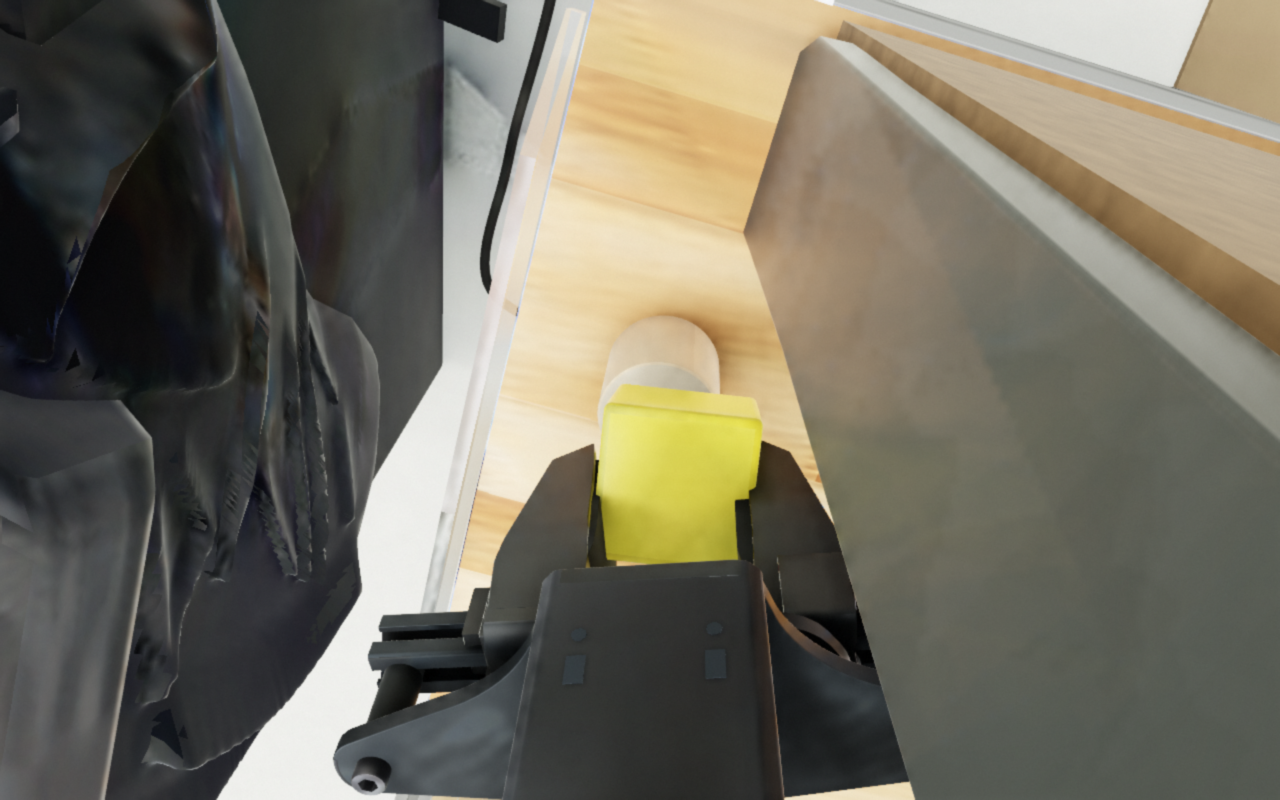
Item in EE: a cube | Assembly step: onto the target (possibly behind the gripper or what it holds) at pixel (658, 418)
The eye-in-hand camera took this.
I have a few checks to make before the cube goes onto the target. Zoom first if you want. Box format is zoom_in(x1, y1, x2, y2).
zoom_in(500, 220, 900, 620)
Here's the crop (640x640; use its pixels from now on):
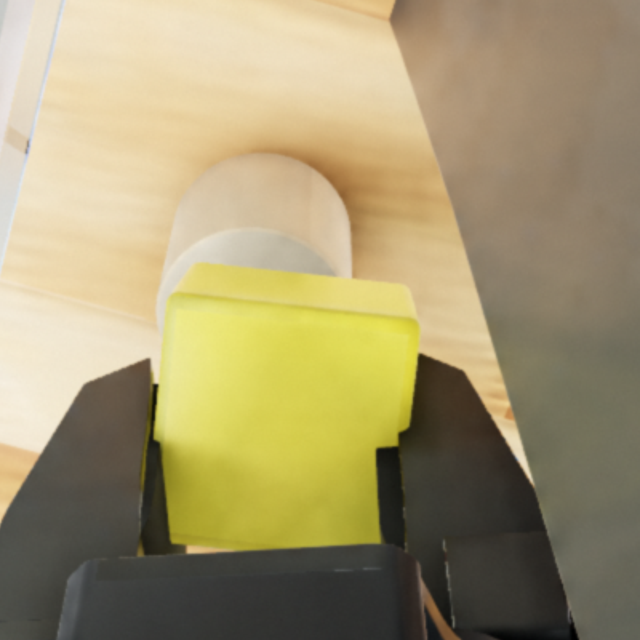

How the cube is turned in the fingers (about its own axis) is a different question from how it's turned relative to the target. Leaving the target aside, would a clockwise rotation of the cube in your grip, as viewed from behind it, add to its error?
Yes

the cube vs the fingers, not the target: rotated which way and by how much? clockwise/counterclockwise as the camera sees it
clockwise, 10°

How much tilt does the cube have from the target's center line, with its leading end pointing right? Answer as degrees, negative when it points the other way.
2

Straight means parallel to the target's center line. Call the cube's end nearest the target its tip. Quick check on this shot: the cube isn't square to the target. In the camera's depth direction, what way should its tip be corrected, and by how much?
Toward the camera, 18°

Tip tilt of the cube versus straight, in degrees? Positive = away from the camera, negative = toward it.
+18°

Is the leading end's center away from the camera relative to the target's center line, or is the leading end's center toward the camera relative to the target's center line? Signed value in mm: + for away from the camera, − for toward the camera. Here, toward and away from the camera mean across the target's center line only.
-1.7

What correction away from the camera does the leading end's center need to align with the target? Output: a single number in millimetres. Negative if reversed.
1.7
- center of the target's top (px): (253, 318)
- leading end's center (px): (288, 381)
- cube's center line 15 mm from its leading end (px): (284, 408)
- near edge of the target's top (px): (259, 227)
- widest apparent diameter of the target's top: 198 px
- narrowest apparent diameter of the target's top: 174 px
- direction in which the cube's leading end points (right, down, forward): [0.08, -0.15, 0.98]
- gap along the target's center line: 20.3 mm
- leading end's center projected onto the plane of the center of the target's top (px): (292, 311)
